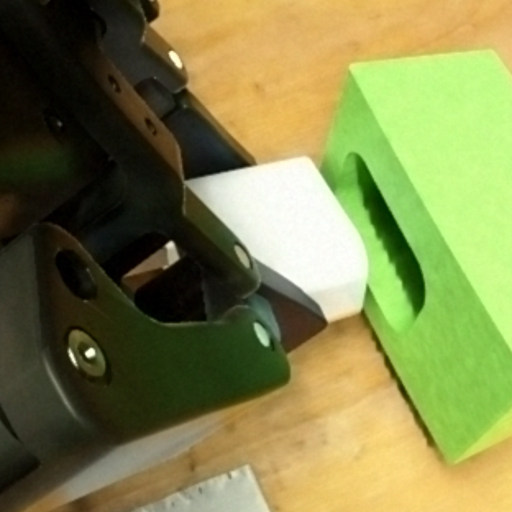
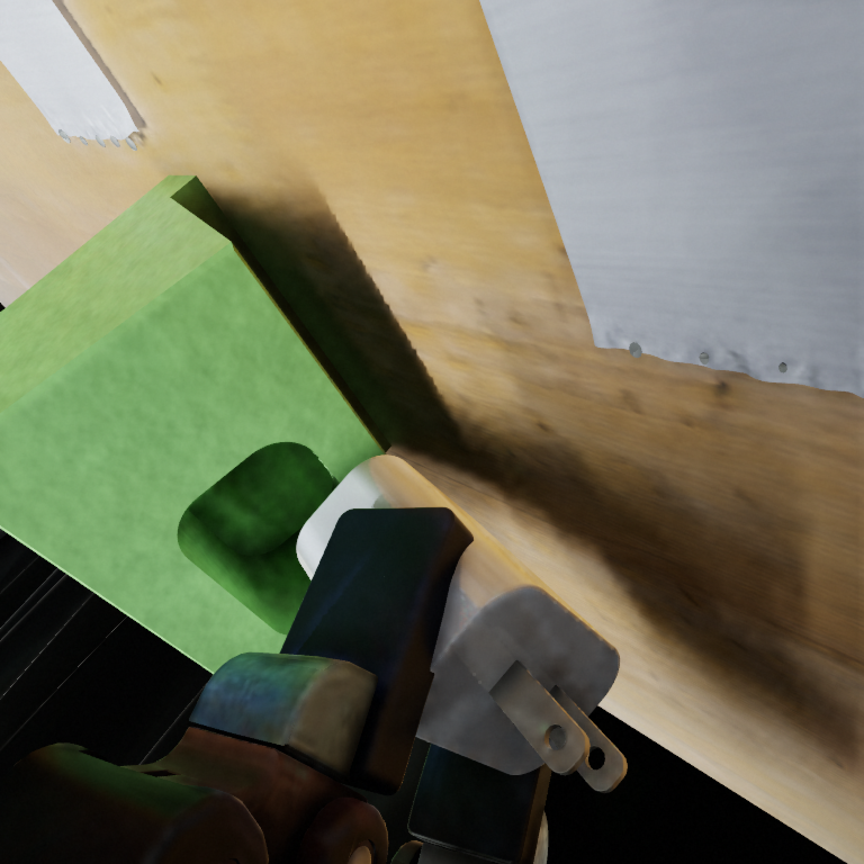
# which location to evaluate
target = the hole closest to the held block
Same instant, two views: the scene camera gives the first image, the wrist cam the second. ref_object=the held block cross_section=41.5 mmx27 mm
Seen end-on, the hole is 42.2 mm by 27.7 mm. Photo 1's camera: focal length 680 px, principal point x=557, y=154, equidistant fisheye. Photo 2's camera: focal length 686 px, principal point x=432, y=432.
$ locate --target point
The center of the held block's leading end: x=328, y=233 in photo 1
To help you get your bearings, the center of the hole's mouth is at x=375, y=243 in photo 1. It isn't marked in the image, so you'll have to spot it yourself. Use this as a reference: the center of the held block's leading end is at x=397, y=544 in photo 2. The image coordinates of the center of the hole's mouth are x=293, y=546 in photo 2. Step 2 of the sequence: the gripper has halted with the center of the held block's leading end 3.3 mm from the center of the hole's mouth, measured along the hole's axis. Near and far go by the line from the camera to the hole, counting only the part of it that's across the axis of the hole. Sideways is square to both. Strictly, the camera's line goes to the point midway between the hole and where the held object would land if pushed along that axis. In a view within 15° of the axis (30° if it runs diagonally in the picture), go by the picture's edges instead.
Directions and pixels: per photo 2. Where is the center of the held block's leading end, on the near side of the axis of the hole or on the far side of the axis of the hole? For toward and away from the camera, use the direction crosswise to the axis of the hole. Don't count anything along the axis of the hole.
Far side

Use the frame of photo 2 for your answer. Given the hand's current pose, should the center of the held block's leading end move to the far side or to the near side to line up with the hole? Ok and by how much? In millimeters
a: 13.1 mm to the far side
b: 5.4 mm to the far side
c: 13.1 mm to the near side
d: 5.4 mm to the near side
c

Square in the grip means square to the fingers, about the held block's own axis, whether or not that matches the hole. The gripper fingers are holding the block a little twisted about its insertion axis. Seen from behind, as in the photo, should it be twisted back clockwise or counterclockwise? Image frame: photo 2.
Clockwise

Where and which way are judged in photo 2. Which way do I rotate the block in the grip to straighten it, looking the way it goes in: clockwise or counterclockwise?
clockwise

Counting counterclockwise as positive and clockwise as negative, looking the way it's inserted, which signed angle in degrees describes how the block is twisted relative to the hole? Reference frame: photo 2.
11.1°

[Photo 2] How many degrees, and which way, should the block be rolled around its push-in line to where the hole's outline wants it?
11.1° clockwise.
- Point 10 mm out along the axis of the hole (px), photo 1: x=336, y=253
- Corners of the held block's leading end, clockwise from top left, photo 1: x=301, y=143, x=372, y=253, x=359, y=325, x=294, y=217
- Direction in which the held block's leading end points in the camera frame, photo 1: [0.73, -0.18, 0.66]
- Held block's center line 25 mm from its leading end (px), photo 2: x=466, y=622
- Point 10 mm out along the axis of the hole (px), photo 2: x=314, y=577
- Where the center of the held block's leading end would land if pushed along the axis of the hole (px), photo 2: x=389, y=535
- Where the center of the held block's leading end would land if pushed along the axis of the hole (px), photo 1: x=340, y=230
